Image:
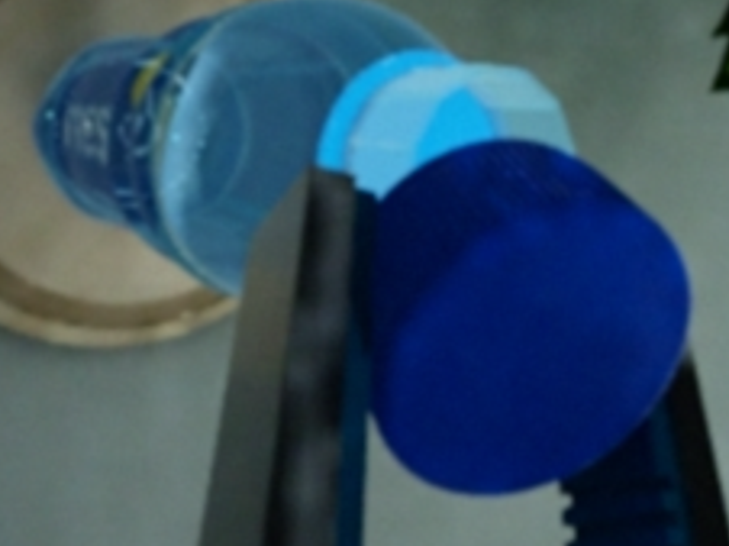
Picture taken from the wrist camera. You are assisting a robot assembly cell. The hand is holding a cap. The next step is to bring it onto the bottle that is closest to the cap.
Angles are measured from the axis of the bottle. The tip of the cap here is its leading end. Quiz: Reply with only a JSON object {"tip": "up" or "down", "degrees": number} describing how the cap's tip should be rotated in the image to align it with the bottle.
{"tip": "down", "degrees": 22}

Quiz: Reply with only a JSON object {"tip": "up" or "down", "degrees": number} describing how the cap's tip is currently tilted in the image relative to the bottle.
{"tip": "up", "degrees": 22}

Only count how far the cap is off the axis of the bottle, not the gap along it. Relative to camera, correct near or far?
Far

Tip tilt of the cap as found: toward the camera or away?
As found, the tip is tilted 11° away from the camera.

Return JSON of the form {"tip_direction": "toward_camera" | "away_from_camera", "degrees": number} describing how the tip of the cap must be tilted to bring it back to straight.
{"tip_direction": "toward_camera", "degrees": 11}
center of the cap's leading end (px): (482, 271)
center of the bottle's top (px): (497, 177)
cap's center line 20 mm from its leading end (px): (548, 363)
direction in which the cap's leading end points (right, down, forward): [-0.37, -0.37, 0.85]
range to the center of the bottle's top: 11.6 cm
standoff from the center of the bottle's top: 10 mm
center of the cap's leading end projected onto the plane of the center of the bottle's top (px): (439, 259)
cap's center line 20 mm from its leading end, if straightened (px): (592, 303)
